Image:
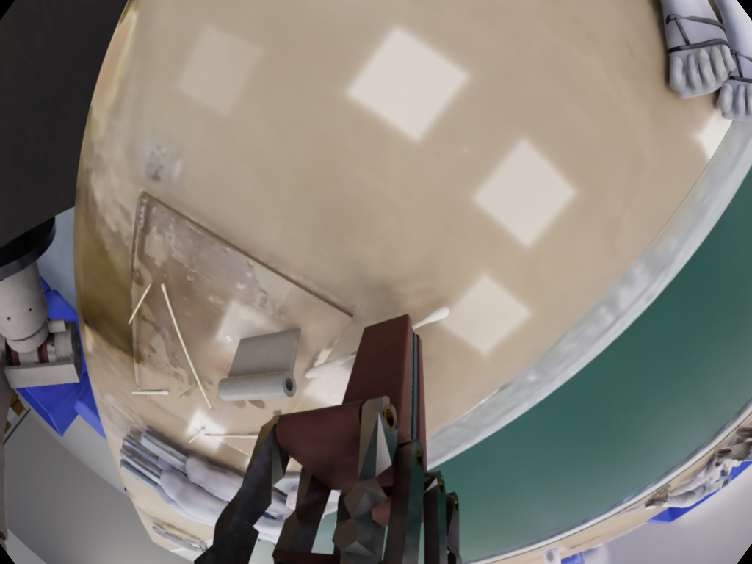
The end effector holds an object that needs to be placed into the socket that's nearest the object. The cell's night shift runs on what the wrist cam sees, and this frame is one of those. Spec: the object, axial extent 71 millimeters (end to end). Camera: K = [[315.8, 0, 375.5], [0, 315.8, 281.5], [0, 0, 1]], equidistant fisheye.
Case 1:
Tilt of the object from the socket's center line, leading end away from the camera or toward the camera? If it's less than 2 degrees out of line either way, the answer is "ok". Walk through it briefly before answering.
If it were straight, the object would be seen about 61° from end-on
It's seen about 69° from end-on
Its back end leans 69 - 61 = 8° away from the camera, so its leading end points toward the camera
So: Toward

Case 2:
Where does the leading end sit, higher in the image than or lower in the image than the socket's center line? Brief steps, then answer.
Leading end at (305, 376), socket at (289, 384)
Gap along the axis ≈ 8.6 mm
Pushed straight in, it lands at (290, 377)
Its miss has a component of 6.5 px up in the image
Scale that way ≈ 2.12 px/mm
Offset = 6.5 / 2.12 = 3.1 mm
So: Higher

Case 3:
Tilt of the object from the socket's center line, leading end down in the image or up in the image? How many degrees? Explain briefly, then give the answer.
Leading end at (305, 376)
50 mm back along its center line: (405, 330)
If it were straight, that would be at (413, 360)
The difference has a component of 31.6 px up in the image
At about 2.36 px/mm, that's 31.6 / 2.36 = 13.4 mm
Its back end leans asin(13.4 / 50) = 16° that way, so its leading end points down in the image
So: Down, 16 degrees

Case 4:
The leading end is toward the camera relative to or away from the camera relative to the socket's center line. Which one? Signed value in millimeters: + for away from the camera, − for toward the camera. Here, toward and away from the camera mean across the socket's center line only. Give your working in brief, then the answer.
Leading end at (305, 376), socket at (289, 384)
Gap along the axis ≈ 8.6 mm
Pushed straight in, it lands at (290, 377)
Its miss has a component of 1.6 px away from the camera
Scale that way ≈ 1.13 px/mm
Offset = 1.6 / 1.13 = 1.4 mm
So: 1.4
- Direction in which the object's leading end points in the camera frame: [-0.90, 0.44, 0.04]
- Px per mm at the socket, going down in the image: 2.1
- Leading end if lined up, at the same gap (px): (305, 382)
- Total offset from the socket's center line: 3.4 mm
